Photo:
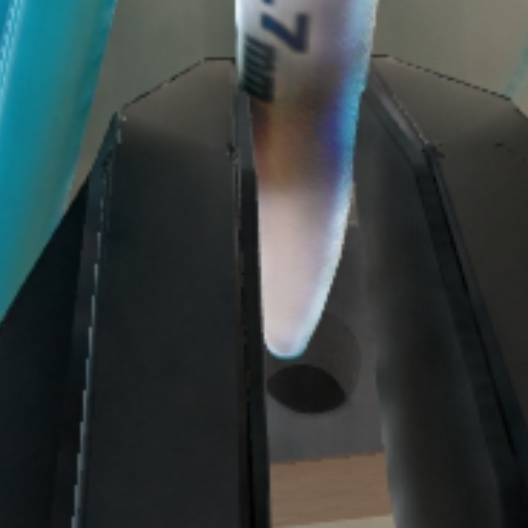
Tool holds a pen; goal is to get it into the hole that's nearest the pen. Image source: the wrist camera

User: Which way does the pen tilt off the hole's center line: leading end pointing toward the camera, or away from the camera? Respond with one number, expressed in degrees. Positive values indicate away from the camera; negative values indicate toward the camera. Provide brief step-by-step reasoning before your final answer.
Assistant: If it were straight, the pen would be seen about 16° from end-on
It's seen about 30° from end-on
Its tail end leans 30 - 16 = 14° away from the camera, so its leading end points toward the camera
So: -14
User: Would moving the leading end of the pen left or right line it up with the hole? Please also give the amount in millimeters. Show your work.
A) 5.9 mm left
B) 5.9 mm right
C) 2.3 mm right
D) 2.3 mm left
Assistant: Leading end at (286, 344), hole at (309, 359)
Gap along the axis ≈ 3.9 mm
Pushed straight in, it lands at (285, 356)
Its miss has a component of 24.4 px left
Scale that way ≈ 10.51 px/mm
Offset = 24.4 / 10.51 = 2.3 mm
So: C
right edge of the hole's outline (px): (362, 366)
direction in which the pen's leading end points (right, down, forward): [0.01, 0.74, 0.68]
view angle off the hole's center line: 16°
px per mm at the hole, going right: 10.5
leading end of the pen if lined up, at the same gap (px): (310, 347)
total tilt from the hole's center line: 13°
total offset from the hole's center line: 2.3 mm
